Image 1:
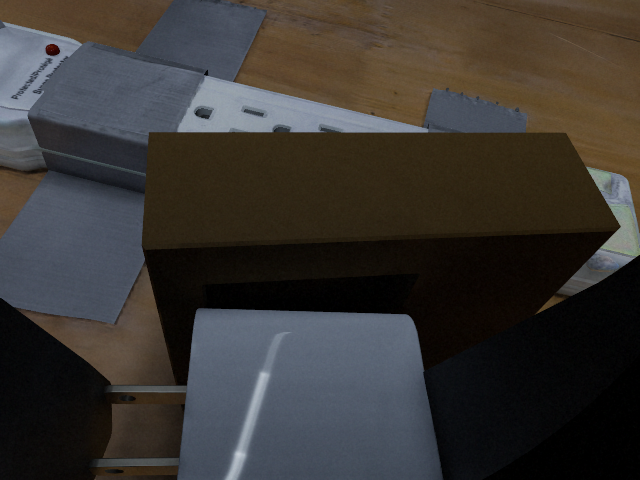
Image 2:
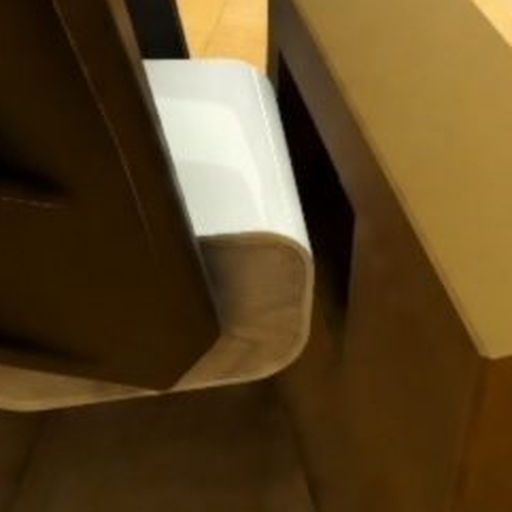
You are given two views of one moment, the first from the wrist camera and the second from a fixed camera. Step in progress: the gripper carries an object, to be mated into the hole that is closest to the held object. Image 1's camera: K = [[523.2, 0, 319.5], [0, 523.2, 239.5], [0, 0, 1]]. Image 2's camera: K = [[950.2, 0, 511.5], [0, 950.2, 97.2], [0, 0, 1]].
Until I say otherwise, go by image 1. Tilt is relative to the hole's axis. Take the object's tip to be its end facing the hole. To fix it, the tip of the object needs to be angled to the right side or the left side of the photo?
It needs to be angled to the left side.
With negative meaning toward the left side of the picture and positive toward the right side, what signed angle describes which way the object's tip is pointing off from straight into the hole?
+5.3°
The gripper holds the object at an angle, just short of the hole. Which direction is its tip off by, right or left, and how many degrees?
Right, 5.3 degrees
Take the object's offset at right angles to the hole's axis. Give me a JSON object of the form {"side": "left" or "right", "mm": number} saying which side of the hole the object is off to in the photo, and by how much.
{"side": "left", "mm": 2.0}
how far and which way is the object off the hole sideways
2.0 mm left
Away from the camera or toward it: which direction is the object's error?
Away from the camera.
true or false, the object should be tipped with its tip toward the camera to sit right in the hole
true
